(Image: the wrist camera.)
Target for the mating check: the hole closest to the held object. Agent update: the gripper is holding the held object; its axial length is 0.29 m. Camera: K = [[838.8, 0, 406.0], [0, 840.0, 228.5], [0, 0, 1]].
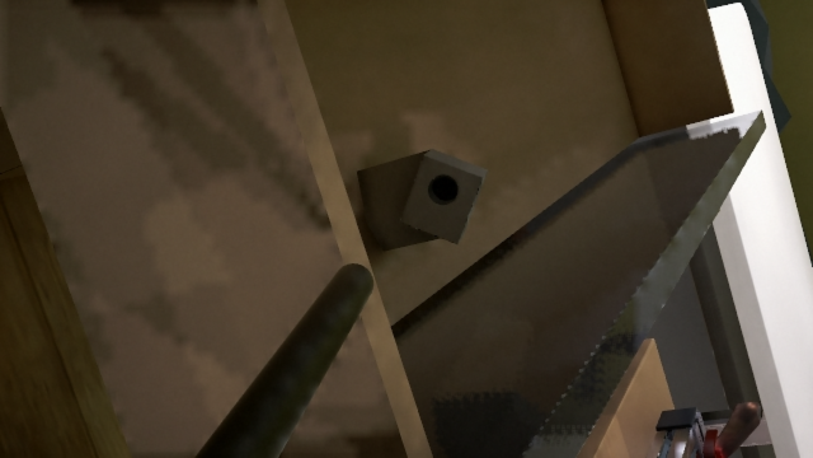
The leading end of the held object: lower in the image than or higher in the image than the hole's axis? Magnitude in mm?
2.7 mm higher
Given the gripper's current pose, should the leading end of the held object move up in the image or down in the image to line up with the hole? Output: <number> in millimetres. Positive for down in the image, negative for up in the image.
2.7
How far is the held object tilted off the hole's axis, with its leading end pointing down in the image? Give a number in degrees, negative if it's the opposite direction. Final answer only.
-1
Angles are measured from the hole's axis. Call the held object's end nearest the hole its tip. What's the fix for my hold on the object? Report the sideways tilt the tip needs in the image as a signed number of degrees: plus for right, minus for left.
3°
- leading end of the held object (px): (354, 282)
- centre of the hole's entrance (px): (443, 189)
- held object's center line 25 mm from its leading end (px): (332, 314)
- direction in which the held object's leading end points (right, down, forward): [0.12, -0.21, 0.97]
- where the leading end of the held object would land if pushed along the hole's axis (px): (446, 184)
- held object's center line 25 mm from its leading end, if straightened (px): (327, 311)
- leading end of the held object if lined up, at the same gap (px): (347, 293)
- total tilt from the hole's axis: 3 degrees
